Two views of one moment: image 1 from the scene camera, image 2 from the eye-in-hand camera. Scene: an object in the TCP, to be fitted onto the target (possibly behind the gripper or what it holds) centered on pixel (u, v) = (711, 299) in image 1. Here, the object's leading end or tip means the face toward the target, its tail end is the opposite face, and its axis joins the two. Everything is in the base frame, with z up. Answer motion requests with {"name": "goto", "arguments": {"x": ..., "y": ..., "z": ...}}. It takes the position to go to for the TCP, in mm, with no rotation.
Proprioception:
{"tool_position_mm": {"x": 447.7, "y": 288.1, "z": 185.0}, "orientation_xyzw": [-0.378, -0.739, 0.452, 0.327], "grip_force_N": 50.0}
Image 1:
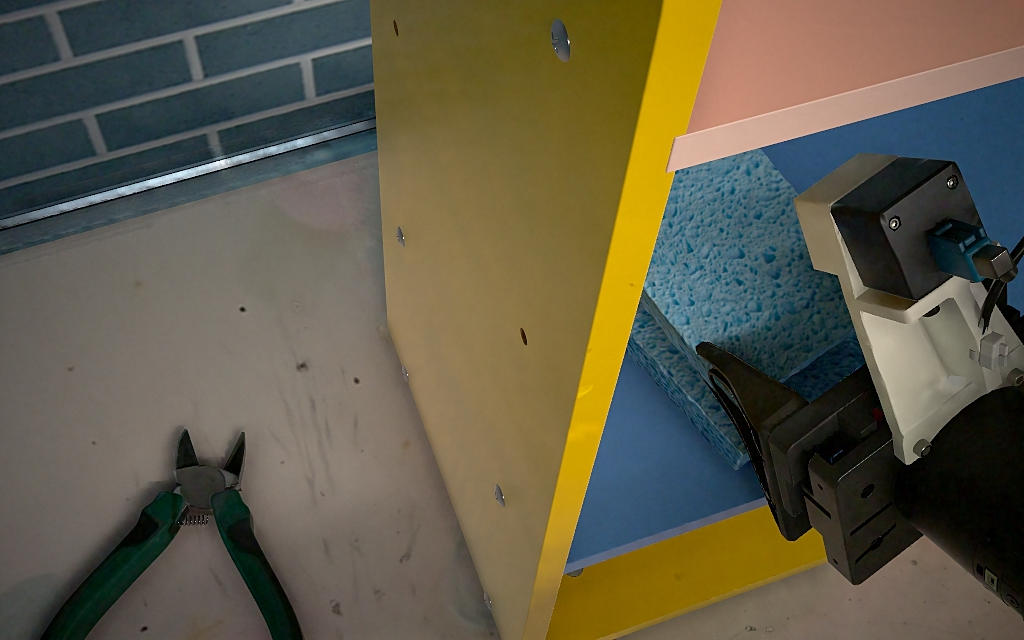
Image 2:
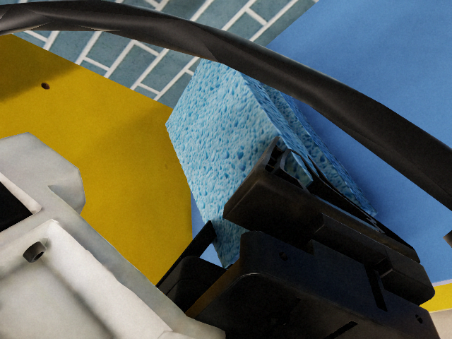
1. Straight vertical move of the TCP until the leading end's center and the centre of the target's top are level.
{"name": "goto", "arguments": {"x": 447.7, "y": 288.1, "z": 162.2}}
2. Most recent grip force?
50.0 N
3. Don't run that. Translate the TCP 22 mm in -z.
{"name": "goto", "arguments": {"x": 447.7, "y": 288.1, "z": 163.0}}
